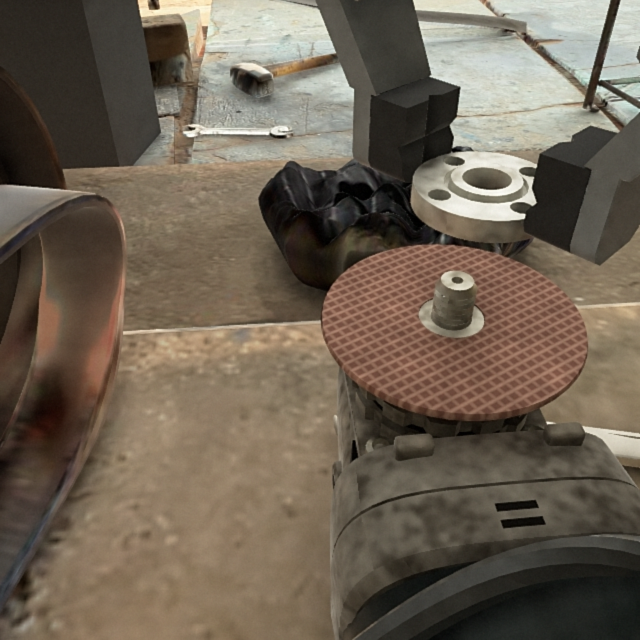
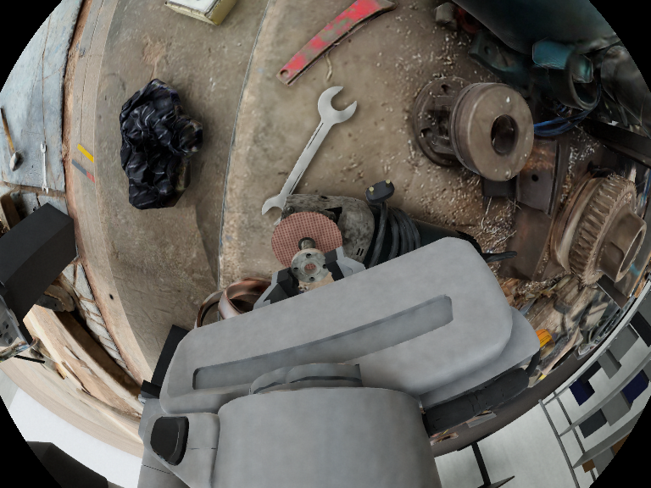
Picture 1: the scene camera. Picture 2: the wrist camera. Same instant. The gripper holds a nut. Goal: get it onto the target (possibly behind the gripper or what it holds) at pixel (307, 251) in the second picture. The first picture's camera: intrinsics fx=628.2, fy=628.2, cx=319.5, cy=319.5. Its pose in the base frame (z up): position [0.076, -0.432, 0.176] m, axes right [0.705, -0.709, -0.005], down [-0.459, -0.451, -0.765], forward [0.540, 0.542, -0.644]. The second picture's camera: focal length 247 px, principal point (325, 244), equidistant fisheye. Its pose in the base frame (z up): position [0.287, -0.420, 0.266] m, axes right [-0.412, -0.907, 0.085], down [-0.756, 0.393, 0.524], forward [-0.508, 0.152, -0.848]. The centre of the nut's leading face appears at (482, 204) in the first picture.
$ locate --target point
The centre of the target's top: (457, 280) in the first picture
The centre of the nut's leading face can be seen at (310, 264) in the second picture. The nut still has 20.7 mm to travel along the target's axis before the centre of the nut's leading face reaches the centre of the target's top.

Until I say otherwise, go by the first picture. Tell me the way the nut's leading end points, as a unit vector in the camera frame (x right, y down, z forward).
[0.01, 0.77, 0.64]
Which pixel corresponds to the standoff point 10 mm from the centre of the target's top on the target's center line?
(463, 244)
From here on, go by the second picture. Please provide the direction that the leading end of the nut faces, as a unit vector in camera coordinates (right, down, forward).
[-0.08, -0.53, 0.85]
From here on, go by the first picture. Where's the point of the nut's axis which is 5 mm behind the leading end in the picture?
(486, 182)
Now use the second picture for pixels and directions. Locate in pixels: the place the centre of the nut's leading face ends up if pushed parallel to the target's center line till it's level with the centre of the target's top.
(309, 249)
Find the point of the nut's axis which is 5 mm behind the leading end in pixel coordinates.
(310, 268)
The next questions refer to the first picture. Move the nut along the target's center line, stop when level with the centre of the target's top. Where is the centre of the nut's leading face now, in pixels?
(467, 283)
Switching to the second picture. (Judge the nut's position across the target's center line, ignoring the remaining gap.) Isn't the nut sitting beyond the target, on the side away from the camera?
No
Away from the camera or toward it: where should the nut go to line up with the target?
Away from it
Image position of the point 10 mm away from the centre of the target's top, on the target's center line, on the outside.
(307, 258)
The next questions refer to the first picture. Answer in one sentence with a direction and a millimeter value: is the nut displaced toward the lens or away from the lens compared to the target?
It is displaced 0.7 mm toward the lens.
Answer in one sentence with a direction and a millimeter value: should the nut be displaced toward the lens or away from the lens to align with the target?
It should be displaced 0.7 mm away from the lens.
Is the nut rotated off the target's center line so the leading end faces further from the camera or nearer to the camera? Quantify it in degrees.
0 degrees
